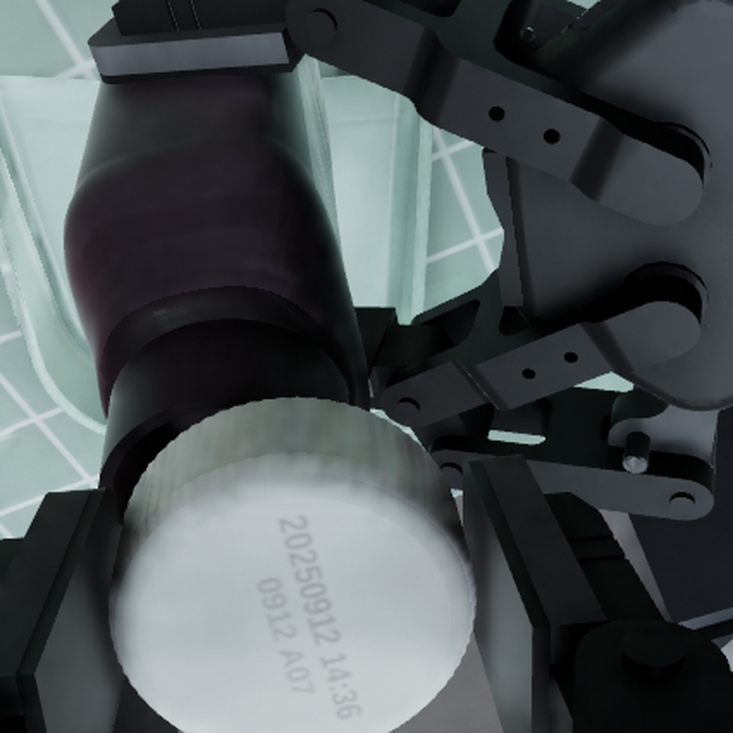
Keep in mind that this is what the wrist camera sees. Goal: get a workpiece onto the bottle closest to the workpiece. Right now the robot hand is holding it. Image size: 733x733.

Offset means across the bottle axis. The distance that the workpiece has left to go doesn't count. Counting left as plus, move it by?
7.9 mm
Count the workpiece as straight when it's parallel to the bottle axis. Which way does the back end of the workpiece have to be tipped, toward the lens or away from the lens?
Away from the lens
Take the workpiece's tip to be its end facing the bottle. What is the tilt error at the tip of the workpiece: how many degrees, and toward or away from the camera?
13° away from the camera
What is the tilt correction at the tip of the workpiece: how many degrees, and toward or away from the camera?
13° toward the camera
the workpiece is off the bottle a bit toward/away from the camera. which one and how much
toward, 4.1 mm
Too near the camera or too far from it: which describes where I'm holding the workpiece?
Too near the camera.
